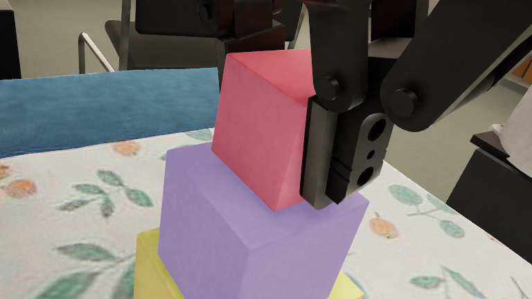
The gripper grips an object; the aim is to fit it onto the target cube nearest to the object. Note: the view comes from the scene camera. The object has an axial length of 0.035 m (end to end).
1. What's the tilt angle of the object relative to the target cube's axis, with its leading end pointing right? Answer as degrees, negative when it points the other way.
-0.2
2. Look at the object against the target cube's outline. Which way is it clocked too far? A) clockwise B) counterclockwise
B
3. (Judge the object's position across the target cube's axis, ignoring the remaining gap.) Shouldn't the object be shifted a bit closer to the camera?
Yes
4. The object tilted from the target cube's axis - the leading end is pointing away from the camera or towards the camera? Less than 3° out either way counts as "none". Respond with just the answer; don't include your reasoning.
none
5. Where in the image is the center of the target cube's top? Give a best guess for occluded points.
(268, 175)
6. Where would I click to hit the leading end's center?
(280, 167)
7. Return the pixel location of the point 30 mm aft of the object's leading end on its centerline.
(302, 86)
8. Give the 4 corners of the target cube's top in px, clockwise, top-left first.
(165, 149), (279, 127), (371, 201), (249, 250)
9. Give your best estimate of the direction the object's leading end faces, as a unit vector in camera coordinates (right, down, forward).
[-0.20, 0.83, 0.52]
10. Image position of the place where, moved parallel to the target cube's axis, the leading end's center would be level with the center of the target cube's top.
(278, 173)
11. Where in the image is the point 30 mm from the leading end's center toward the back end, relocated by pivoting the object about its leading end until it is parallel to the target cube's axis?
(302, 85)
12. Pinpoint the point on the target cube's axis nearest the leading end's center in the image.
(269, 168)
